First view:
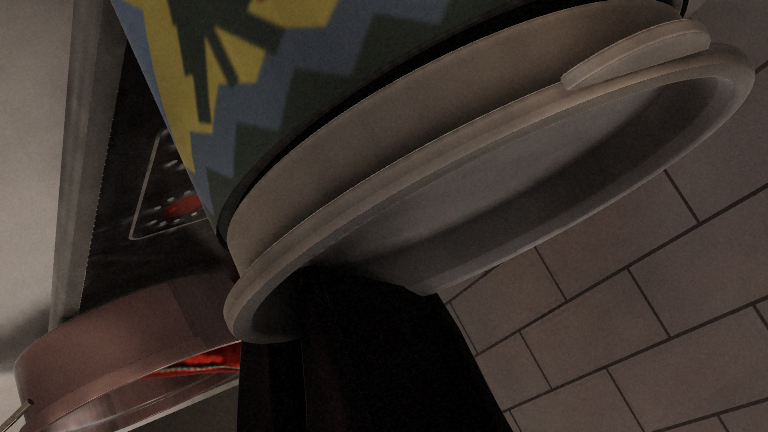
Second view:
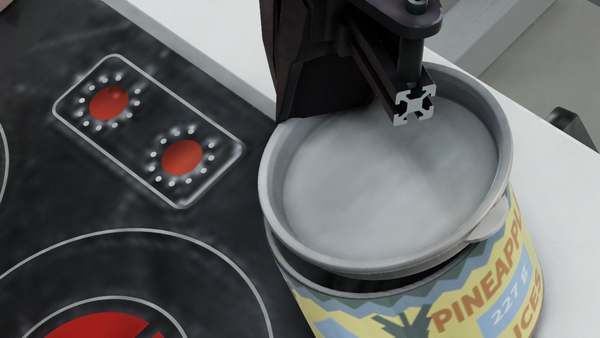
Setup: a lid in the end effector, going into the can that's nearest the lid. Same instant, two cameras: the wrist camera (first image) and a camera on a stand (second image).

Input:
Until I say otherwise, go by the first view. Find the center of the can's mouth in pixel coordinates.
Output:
[454, 137]
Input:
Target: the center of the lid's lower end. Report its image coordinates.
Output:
[455, 152]
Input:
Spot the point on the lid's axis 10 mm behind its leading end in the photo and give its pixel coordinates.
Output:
[492, 225]
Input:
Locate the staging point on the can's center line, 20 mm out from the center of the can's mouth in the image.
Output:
[531, 279]
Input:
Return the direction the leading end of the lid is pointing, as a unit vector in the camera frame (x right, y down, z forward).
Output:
[-0.42, -0.88, 0.25]
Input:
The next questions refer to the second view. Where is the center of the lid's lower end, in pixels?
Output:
[391, 184]
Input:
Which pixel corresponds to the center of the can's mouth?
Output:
[380, 193]
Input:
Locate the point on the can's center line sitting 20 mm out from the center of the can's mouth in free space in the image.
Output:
[360, 146]
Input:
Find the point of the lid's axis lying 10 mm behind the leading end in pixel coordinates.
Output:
[382, 160]
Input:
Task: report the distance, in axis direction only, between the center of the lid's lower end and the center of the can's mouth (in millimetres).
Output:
3 mm
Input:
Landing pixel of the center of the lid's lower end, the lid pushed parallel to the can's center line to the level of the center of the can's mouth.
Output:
[394, 190]
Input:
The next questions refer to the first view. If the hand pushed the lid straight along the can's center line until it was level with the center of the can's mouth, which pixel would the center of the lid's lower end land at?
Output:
[445, 133]
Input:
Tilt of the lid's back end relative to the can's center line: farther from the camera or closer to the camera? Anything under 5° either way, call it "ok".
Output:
ok
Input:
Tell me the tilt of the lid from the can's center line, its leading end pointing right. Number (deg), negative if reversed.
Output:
1
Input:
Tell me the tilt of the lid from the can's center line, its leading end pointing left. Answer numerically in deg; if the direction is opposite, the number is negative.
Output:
-1
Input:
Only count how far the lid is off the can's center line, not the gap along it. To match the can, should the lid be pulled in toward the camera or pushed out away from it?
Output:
Pushed out
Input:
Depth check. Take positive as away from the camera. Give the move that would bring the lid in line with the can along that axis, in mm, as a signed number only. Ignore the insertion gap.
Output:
+3
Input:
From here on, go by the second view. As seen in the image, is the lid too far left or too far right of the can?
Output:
Too far right
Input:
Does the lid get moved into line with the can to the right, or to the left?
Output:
left
